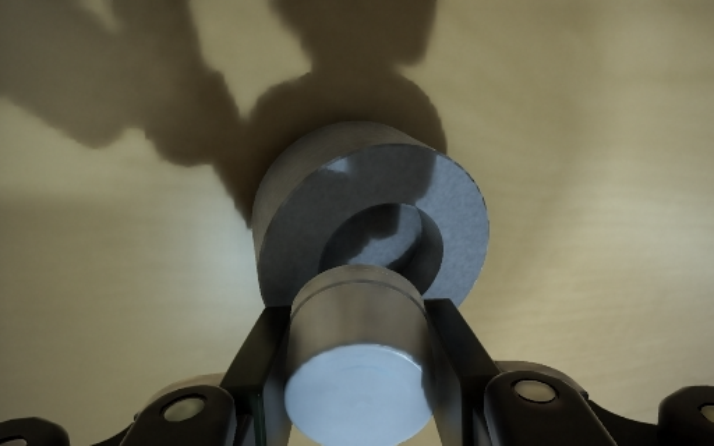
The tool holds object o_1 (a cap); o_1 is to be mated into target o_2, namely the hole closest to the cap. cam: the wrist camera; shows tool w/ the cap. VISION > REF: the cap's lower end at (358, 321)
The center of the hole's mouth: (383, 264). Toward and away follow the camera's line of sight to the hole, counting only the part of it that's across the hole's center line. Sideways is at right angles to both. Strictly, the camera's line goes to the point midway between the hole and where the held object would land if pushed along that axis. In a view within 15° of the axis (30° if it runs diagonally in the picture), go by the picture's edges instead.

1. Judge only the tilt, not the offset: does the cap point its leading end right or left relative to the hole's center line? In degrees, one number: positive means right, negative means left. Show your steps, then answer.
Leading end at (358, 321)
20 mm back along its center line: (360, 389)
If it were straight, that would be at (388, 385)
The difference has a component of 25.5 px left
At about 5.16 px/mm, that's 25.5 / 5.16 = 4.9 mm
Its back end leans asin(4.9 / 20) = 14° that way, so its leading end points right
So: 14
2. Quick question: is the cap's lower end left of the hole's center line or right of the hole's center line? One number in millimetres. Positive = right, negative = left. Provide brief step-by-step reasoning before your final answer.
Leading end at (358, 321), hole at (383, 264)
Gap along the axis ≈ 13.2 mm
Pushed straight in, it lands at (344, 290)
Its miss has a component of 47.0 px left
Scale that way ≈ 3.69 px/mm
Offset = 47.0 / 3.69 = 12.7 mm
So: -12.7
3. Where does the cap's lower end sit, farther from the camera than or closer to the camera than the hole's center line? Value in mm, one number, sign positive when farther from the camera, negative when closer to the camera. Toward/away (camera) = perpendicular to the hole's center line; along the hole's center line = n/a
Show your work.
Leading end at (358, 321), hole at (383, 264)
Gap along the axis ≈ 13.2 mm
Pushed straight in, it lands at (344, 290)
Its miss has a component of 2.4 px farther from the camera
Scale that way ≈ 2.95 px/mm
Offset = 2.4 / 2.95 = 0.8 mm
So: 0.8
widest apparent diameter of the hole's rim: 133 px
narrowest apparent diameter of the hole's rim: 106 px
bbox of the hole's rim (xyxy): [318, 203, 443, 318]
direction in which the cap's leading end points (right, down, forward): [-0.02, -0.43, 0.90]
